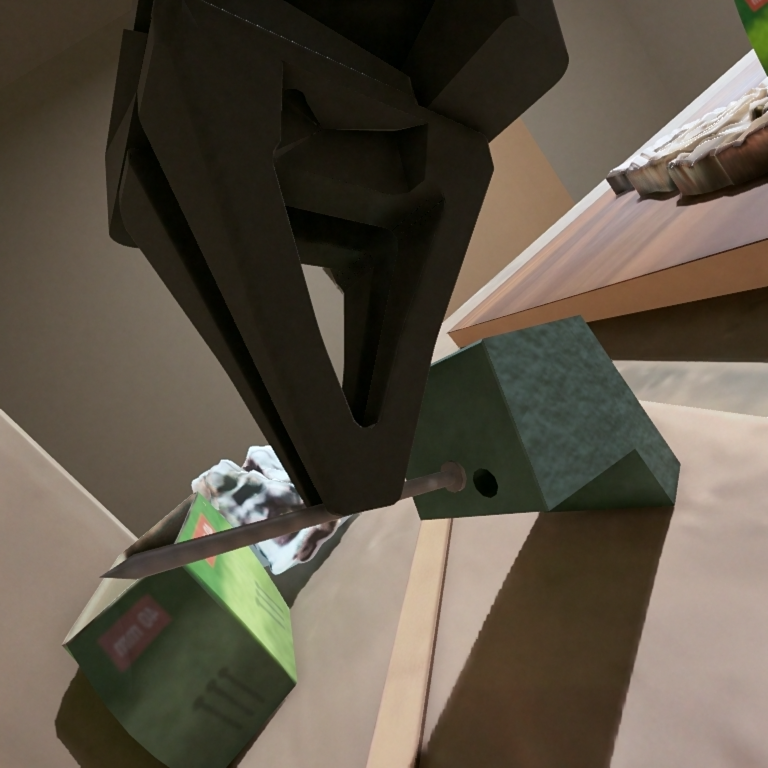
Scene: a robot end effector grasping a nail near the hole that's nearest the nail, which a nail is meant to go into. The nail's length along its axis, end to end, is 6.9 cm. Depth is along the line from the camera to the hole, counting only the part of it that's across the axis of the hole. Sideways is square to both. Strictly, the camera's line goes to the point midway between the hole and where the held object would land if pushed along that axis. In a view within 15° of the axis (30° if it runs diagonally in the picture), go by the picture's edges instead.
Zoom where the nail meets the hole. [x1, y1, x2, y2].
[380, 390, 530, 540]
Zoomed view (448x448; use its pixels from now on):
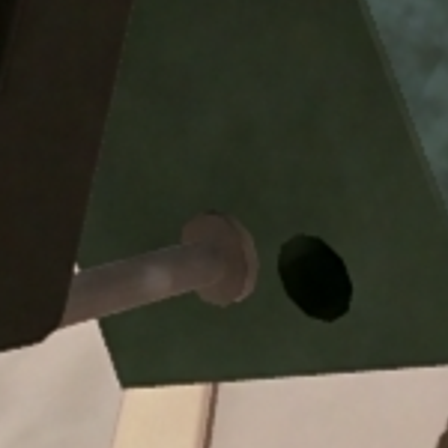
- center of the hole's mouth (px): (314, 277)
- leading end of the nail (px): (223, 256)
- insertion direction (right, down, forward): [0.75, -0.21, 0.62]
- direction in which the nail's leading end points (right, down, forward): [0.78, -0.07, 0.62]
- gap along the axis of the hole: 1.15 cm
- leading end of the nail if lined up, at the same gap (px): (222, 329)
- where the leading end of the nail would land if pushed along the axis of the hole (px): (316, 208)
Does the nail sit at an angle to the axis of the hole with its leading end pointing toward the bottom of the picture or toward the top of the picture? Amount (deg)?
8° down
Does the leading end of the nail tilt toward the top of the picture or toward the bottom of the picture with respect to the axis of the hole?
down
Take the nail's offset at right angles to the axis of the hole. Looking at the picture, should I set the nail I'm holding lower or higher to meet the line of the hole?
lower
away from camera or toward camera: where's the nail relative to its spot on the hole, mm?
toward camera, 4.2 mm
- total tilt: 8°
